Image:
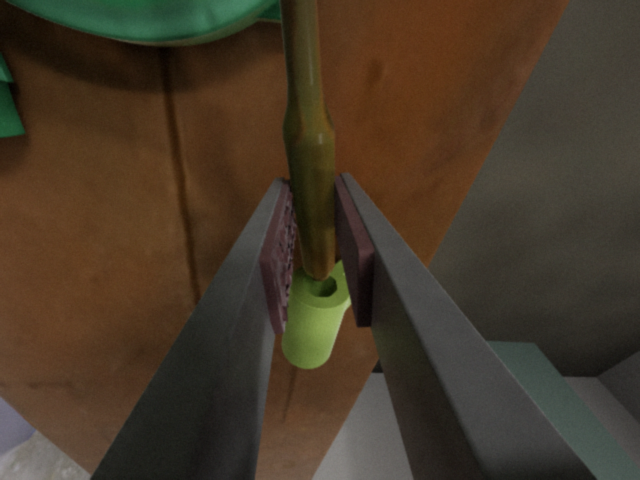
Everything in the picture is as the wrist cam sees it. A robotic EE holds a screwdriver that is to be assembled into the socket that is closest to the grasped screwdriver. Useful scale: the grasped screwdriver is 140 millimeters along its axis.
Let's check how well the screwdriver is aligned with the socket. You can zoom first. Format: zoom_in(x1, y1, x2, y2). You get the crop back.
zoom_in(260, 140, 430, 310)
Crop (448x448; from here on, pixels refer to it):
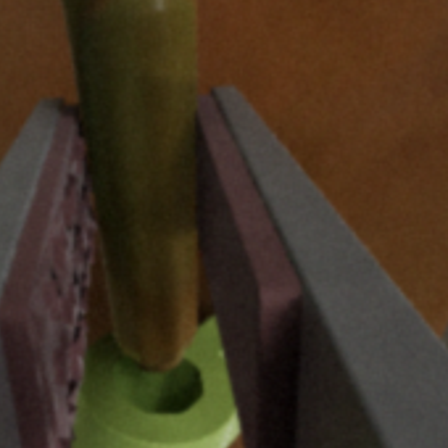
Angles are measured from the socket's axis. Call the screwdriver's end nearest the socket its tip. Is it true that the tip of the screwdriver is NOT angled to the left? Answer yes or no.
yes
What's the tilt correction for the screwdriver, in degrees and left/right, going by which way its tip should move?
10° left
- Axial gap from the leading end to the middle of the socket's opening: 1.2 mm
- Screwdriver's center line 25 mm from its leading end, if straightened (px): (181, 245)
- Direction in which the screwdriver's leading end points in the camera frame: [0.05, 0.72, 0.69]
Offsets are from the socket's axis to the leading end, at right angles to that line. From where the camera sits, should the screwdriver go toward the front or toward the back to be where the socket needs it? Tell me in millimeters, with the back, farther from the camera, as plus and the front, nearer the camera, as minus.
-4.7 mm
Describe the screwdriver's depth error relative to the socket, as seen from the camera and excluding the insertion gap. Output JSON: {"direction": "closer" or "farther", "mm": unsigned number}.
{"direction": "farther", "mm": 4.7}
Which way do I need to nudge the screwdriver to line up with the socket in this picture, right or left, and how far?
Right, 1.1 mm
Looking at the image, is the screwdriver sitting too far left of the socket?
Yes
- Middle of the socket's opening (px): (158, 379)
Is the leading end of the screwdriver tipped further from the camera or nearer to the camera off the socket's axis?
Further
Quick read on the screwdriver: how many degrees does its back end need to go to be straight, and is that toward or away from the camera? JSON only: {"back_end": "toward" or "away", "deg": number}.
{"back_end": "away", "deg": 10}
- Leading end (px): (157, 356)
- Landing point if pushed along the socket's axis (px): (156, 360)
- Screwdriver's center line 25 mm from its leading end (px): (149, 257)
